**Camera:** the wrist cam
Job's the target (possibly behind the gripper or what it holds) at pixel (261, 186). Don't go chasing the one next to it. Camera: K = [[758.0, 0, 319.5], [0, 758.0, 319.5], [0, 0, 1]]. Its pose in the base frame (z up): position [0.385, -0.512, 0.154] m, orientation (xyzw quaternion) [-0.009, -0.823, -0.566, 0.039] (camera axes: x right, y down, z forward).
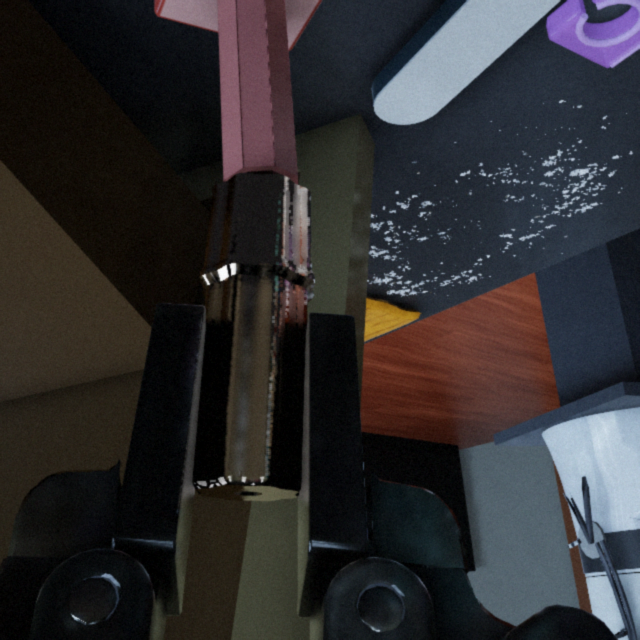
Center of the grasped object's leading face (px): (261, 199)
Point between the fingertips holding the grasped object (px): (255, 349)
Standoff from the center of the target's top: 4.8 mm
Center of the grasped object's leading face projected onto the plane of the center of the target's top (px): (260, 174)
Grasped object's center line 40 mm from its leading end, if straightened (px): (274, 439)
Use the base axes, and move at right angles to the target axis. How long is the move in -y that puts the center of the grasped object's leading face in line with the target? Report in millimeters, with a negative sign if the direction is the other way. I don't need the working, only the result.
-3.8
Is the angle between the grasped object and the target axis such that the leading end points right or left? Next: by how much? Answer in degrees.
Right, 5 degrees
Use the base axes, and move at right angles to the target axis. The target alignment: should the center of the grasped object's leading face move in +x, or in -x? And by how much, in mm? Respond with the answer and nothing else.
0.0 mm
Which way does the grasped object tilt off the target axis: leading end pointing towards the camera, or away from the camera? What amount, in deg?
Away, 1 degree
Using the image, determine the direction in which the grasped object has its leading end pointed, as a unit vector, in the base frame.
[-0.09, 0.01, -1.00]
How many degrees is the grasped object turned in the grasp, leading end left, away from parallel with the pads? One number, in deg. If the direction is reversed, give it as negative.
1
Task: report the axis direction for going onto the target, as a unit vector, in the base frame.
[0.00, 0.00, -1.00]
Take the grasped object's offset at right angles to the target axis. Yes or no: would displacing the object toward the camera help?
No
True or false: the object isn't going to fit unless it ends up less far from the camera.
False
